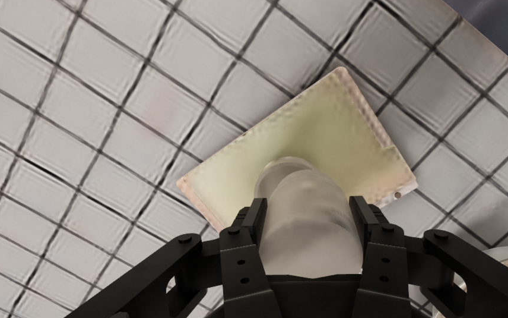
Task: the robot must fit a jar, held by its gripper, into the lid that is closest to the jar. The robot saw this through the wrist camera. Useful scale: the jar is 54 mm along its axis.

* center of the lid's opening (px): [289, 196]
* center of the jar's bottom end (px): [307, 199]
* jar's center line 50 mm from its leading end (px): [310, 256]
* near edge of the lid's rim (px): [289, 165]
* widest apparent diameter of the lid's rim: 66 px
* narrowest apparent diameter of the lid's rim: 59 px
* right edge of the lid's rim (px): [322, 196]
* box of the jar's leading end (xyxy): [274, 169, 340, 227]
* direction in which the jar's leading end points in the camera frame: [0.02, -0.38, 0.92]
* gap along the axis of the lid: 5.6 mm
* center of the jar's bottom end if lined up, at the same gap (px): [289, 200]
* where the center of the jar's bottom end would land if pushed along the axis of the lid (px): [307, 195]
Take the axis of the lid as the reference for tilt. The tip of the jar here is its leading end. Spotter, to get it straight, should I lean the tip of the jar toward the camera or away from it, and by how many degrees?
Away from the camera, 5°
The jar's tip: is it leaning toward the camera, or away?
toward
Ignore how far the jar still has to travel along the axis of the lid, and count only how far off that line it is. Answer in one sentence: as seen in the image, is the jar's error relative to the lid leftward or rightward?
Its error is rightward.
